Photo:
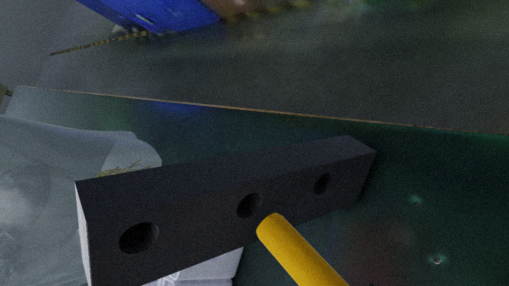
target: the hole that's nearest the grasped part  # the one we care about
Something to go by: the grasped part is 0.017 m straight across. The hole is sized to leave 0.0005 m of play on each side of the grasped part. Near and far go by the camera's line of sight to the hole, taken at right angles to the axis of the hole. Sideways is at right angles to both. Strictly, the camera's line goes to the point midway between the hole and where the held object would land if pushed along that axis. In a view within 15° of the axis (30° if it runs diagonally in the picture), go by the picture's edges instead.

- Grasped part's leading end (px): [267, 223]
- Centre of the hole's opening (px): [250, 205]
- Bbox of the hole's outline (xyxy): [236, 192, 262, 218]
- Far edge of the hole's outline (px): [256, 212]
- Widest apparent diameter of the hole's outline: 32 px
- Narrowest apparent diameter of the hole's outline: 19 px
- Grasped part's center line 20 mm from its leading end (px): [293, 252]
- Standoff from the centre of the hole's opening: 17.8 mm
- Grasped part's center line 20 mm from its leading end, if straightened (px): [291, 249]
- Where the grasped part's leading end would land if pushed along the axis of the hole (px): [248, 203]

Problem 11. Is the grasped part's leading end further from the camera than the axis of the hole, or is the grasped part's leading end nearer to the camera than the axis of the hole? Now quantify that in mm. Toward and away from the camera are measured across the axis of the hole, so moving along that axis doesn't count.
2.4 mm nearer

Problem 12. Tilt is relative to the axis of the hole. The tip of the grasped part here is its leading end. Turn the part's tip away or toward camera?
away

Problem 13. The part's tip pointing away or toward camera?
toward
